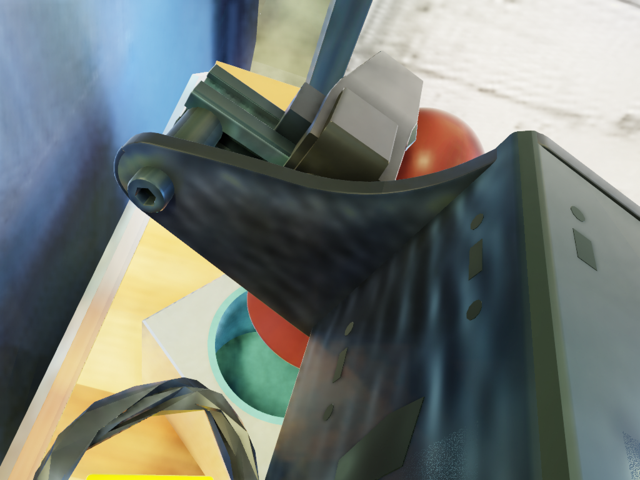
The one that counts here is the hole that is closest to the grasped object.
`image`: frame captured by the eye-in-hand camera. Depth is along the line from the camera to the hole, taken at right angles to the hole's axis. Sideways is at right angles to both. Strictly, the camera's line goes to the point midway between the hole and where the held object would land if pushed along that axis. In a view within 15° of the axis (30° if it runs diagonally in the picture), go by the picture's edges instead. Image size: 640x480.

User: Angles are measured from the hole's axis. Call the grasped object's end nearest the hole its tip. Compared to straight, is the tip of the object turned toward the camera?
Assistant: Yes
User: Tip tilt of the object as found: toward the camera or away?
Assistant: As found, the tip is tilted 19.6° toward the camera.
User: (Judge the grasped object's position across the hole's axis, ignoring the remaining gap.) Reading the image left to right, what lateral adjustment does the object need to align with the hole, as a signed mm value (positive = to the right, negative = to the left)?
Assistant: -1.2 mm
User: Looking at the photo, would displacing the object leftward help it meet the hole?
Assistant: Yes
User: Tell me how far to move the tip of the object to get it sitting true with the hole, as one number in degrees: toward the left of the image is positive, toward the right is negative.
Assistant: -7.1°
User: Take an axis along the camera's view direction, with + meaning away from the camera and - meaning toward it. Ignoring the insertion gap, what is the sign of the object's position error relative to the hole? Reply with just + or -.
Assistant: +
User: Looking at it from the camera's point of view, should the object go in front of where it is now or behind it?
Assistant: front
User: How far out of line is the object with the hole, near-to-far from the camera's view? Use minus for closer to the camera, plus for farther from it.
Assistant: +5.7 mm
